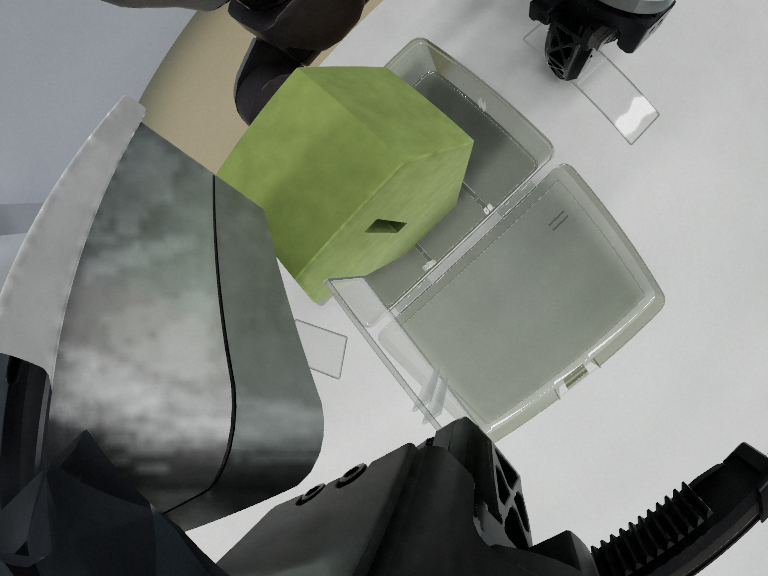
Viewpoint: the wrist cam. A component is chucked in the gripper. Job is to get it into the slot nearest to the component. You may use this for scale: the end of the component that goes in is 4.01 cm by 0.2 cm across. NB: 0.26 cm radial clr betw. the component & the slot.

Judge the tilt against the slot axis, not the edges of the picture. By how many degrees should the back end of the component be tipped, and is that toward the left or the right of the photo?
4°, toward the right.
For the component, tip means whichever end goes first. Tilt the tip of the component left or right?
Left
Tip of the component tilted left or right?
Right
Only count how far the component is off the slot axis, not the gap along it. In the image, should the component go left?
No
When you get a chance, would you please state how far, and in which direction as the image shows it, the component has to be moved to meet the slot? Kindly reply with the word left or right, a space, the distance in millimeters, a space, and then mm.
right 26.6 mm
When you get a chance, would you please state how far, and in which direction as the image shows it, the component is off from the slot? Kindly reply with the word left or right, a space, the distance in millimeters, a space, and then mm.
left 26.6 mm
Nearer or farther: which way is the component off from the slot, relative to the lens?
Nearer
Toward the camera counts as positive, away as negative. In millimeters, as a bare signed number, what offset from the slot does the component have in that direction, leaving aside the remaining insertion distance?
14.9
